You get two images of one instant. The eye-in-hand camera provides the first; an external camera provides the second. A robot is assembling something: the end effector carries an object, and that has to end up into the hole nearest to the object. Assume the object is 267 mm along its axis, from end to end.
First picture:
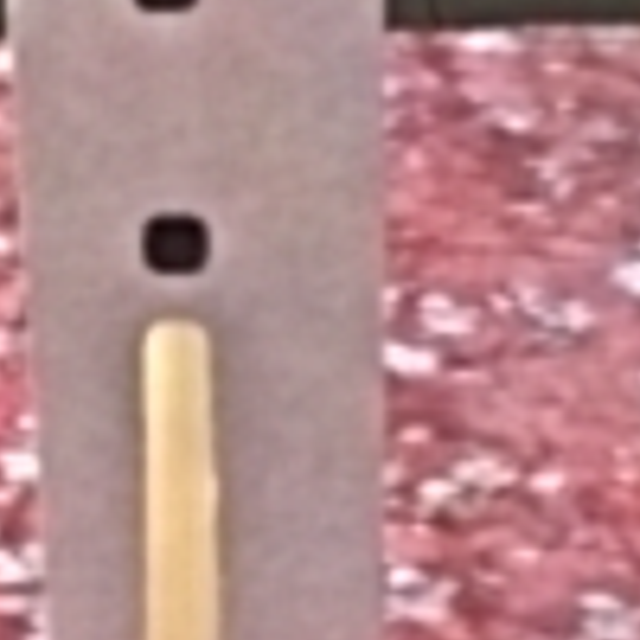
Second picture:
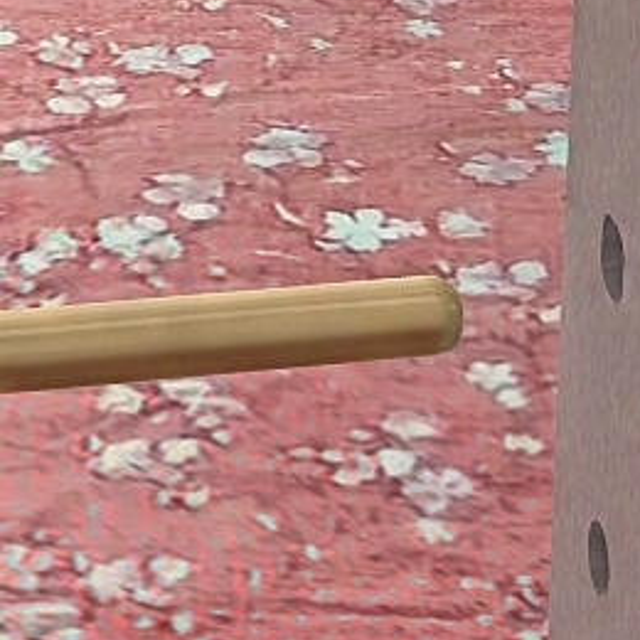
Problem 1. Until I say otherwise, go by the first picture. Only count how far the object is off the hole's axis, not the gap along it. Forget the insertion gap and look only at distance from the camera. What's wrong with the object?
Too far from the camera.
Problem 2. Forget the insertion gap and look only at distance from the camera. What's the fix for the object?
Move it toward the camera.
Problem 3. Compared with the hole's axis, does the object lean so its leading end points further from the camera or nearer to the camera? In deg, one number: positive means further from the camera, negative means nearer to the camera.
0
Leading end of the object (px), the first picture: (177, 339)
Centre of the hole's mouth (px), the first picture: (176, 244)
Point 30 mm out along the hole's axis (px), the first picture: (173, 375)
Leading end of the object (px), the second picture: (460, 313)
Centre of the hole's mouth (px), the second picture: (612, 259)
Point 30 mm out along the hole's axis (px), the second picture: (297, 284)
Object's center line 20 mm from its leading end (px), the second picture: (249, 331)
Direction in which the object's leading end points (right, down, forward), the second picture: [0.94, -0.09, 0.33]
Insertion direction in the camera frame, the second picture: [0.95, -0.08, 0.31]
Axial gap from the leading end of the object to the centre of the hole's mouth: 0.0145 m
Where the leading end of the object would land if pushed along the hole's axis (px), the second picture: (610, 300)
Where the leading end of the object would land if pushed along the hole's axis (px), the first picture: (178, 278)
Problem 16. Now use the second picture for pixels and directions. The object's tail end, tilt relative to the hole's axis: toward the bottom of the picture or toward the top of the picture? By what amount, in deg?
0°
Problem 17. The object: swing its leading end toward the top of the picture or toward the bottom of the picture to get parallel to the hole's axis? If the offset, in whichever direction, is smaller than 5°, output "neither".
neither
